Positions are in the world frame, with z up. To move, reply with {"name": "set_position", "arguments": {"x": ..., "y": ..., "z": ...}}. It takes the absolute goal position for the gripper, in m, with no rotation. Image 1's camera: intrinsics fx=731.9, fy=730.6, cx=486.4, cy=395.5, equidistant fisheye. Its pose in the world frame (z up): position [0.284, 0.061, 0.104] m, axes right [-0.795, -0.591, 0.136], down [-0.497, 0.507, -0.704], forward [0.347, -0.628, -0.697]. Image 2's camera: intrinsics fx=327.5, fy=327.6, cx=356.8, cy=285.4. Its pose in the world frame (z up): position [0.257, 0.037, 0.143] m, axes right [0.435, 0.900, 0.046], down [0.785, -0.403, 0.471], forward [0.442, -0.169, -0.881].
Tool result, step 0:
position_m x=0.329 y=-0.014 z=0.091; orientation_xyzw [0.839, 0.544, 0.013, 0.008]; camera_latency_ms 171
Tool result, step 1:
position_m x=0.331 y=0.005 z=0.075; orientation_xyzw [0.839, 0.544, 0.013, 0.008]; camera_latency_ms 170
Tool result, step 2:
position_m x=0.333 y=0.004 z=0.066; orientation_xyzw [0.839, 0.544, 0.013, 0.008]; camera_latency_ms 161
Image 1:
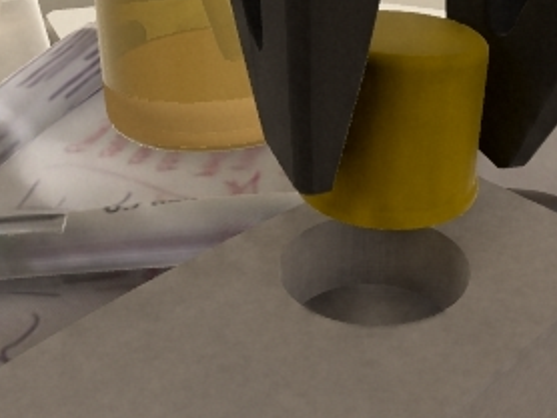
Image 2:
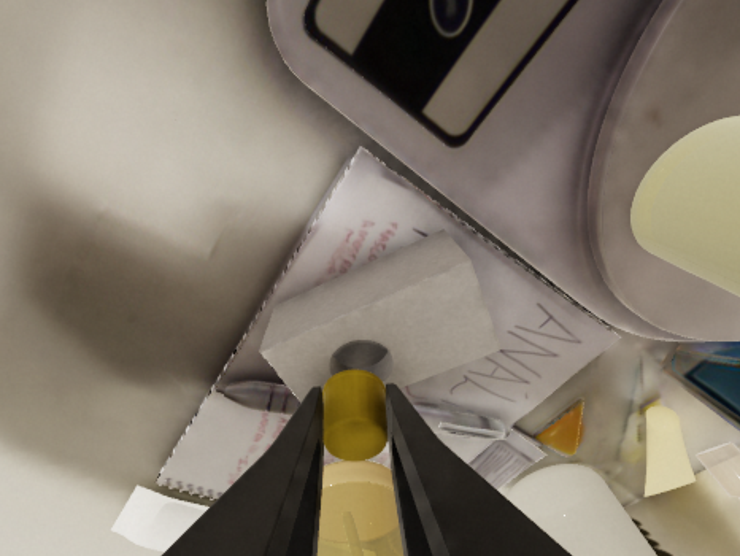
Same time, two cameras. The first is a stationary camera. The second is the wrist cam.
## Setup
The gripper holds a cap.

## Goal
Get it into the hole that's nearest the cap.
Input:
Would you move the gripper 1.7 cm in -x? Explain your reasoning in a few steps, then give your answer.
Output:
Now at x=0.333 y=0.004 z=0.066
Move by x=-0.017 y=0.000 z=0.000
x: 0.333 - 0.017 = 0.316
y: 0.004 + 0.000 = 0.004
z: 0.066 + 0.000 = 0.066
So: {"name": "set_position", "arguments": {"x": 0.316, "y": 0.004, "z": 0.066}}
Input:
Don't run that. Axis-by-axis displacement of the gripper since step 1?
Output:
x=0.002 y=-0.001 z=-0.009
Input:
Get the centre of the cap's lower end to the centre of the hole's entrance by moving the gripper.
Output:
{"name": "set_position", "arguments": {"x": 0.330, "y": 0.009, "z": 0.058}}
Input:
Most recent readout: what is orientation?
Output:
[0.839, 0.544, 0.013, 0.008]
